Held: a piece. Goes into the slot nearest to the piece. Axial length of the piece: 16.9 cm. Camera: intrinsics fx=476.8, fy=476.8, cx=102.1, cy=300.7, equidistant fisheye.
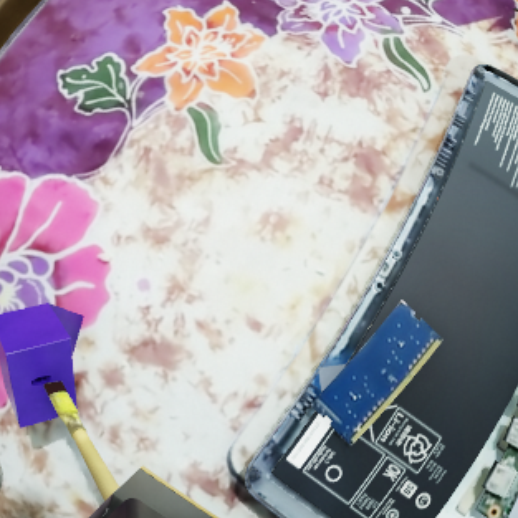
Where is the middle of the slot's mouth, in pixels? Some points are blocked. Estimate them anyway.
(41, 380)
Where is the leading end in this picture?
(52, 383)
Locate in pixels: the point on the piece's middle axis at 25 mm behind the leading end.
(67, 413)
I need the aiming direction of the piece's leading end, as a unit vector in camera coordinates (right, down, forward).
[-0.37, -0.42, 0.82]
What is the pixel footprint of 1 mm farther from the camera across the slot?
1.5
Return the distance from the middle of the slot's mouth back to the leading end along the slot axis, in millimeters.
4.2
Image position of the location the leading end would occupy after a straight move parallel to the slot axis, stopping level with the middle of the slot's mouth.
(50, 378)
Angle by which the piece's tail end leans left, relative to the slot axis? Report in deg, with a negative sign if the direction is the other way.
0
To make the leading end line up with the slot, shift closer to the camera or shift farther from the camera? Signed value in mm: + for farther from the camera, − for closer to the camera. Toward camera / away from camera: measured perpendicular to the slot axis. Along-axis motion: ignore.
-1.5
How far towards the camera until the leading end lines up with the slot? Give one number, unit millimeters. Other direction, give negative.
1.5
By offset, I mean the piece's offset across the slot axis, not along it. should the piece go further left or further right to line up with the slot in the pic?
further left
